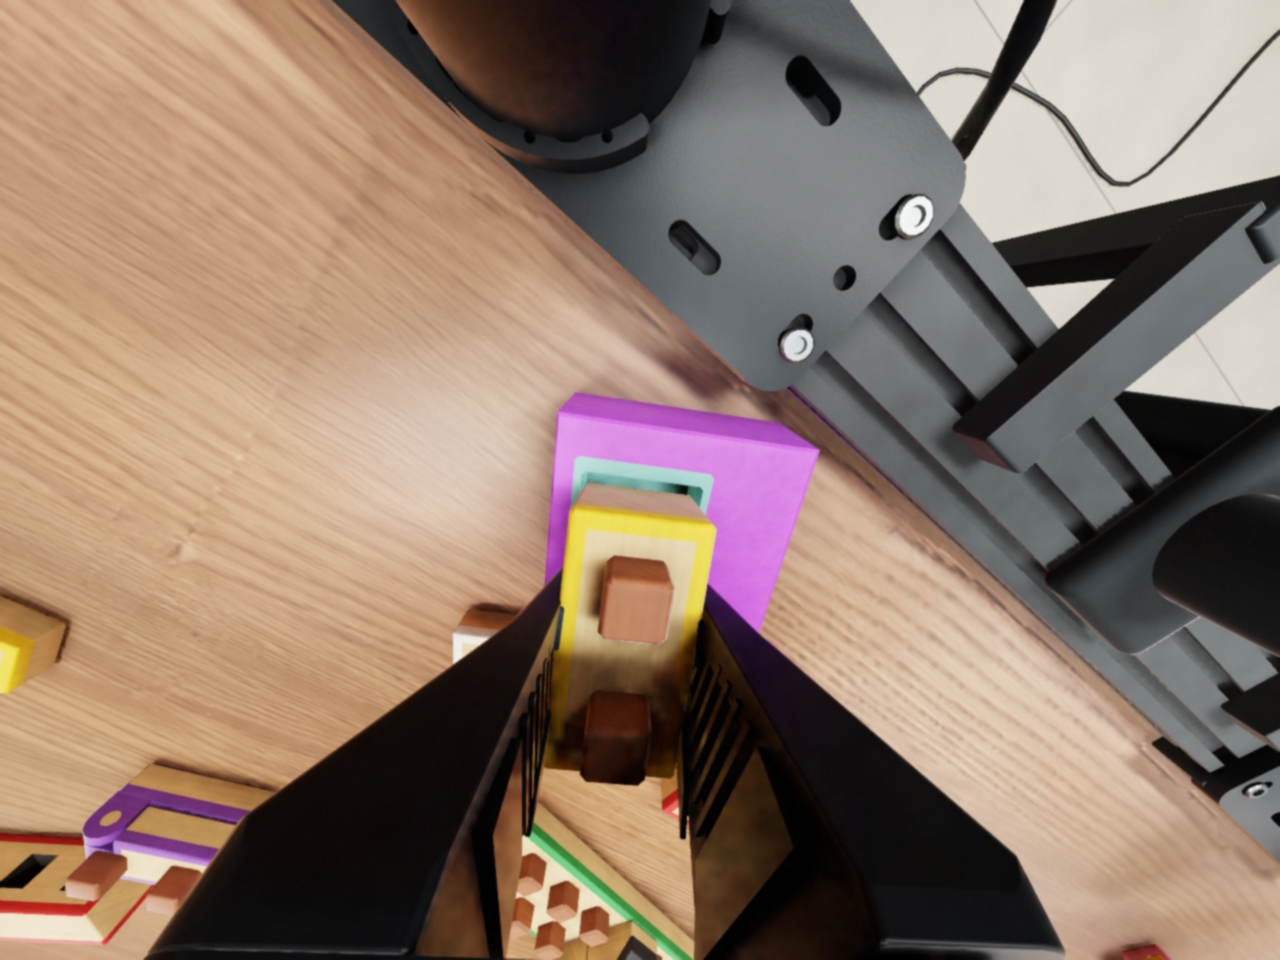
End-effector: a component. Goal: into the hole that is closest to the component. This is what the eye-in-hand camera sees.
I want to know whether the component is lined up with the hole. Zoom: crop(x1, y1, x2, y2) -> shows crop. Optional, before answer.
crop(430, 430, 890, 890)
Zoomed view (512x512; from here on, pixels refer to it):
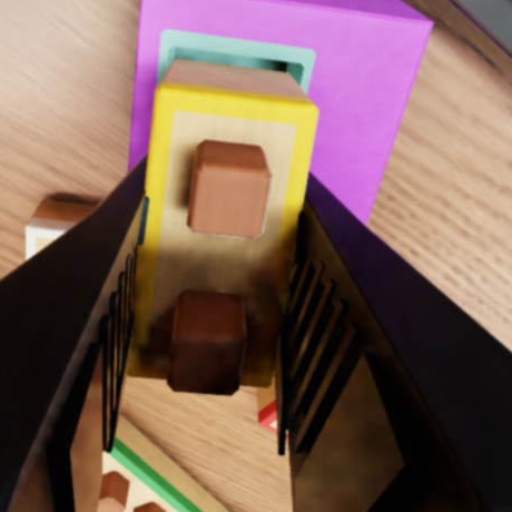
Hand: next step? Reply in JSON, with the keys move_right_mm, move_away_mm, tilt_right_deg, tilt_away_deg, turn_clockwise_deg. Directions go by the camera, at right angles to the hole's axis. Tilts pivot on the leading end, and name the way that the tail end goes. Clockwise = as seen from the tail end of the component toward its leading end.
{"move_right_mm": 0.5, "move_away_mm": 0.7, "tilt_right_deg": -1, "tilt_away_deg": 12, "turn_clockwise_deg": 1}
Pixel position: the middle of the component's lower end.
x=217, y=179
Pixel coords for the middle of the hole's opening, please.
x=219, y=163
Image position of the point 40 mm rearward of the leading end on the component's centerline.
x=217, y=278
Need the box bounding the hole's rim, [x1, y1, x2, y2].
[148, 45, 304, 258]
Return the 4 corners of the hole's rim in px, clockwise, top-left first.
x=169, y=45, x=304, y=64, x=260, y=258, x=148, y=246
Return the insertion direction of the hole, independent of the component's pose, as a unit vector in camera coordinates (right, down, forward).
[-0.01, -0.37, 0.93]
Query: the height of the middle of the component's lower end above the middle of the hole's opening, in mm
8.3 mm
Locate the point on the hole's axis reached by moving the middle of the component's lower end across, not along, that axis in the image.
x=219, y=181
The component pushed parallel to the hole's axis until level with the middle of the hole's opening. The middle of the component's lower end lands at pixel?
x=218, y=160
